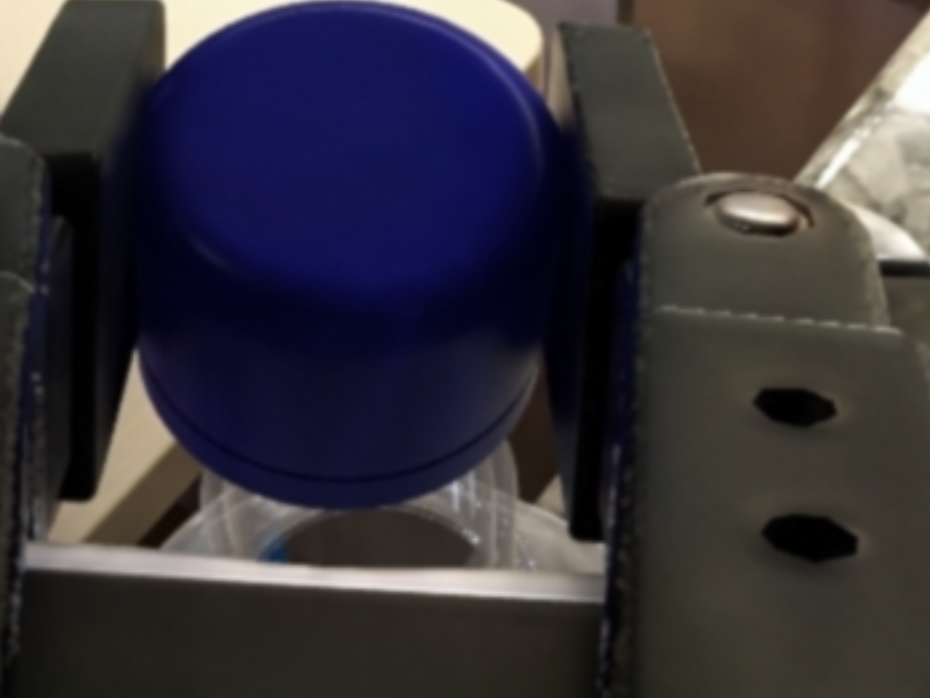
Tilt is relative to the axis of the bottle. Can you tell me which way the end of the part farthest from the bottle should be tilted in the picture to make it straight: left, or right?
Left
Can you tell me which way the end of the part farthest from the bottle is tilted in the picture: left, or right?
Right
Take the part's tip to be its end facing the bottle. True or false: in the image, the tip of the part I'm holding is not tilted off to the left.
False
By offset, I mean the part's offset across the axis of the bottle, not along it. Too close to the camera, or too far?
Too far.
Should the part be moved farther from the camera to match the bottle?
No
